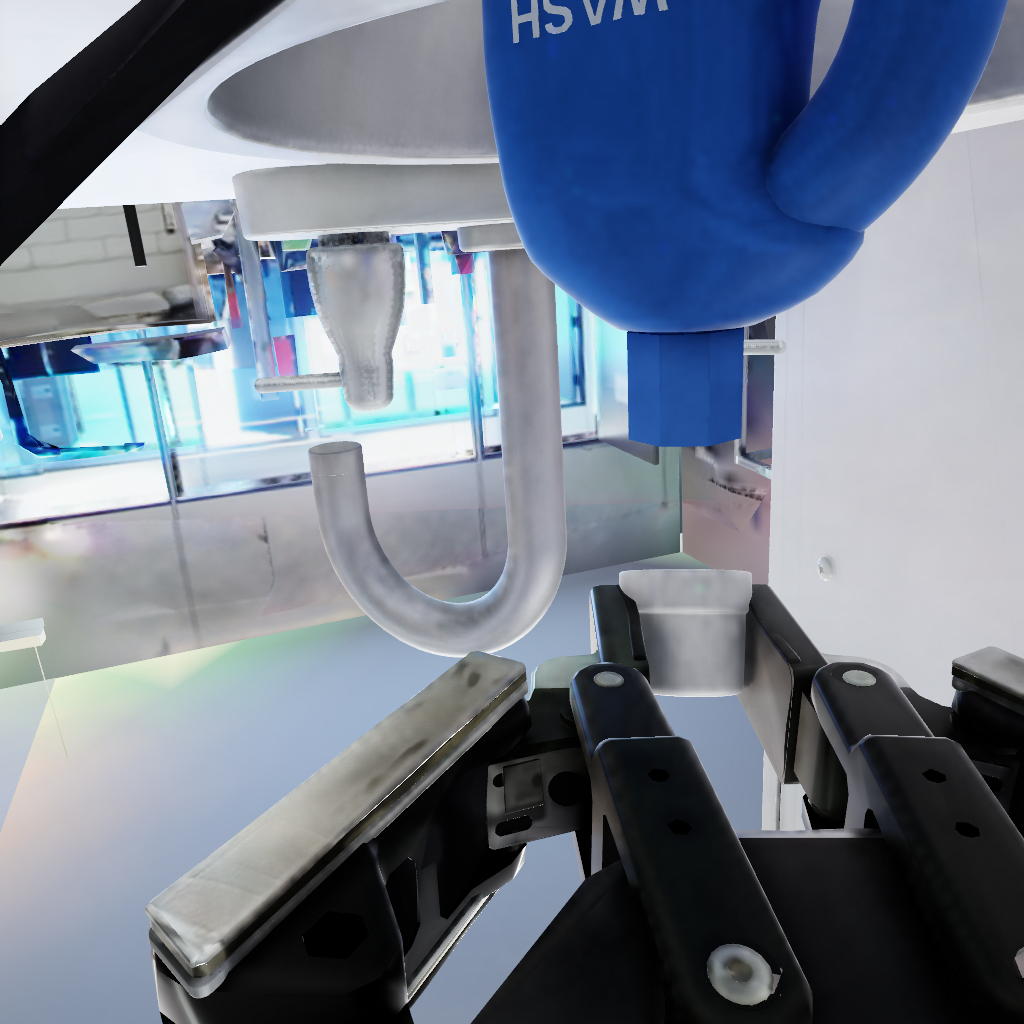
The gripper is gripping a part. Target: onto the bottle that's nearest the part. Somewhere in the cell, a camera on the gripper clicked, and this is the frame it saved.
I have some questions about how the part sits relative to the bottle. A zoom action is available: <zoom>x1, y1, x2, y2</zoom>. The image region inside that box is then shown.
<zoom>460, 280, 930, 750</zoom>
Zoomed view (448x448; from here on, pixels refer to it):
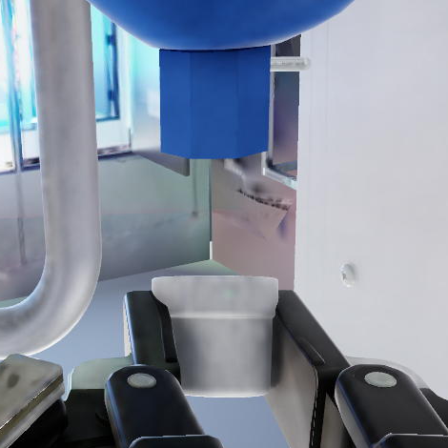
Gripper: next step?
Tilt the part's back end 25° away from the viewer, pivoting on its leading end. Shift the part 9.3 mm toward the viewer. Then push it straight on.
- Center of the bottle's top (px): [214, 146]
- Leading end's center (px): [213, 278]
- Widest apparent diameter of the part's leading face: 126 px
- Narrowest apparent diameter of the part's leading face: 6 px
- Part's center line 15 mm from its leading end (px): [214, 352]
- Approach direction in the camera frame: [-0.07, -0.95, -0.30]
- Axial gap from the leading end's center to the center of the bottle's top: 29.8 mm
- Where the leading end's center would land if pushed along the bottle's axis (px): [213, 136]
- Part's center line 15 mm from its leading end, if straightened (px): [214, 344]
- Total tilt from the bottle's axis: 25°
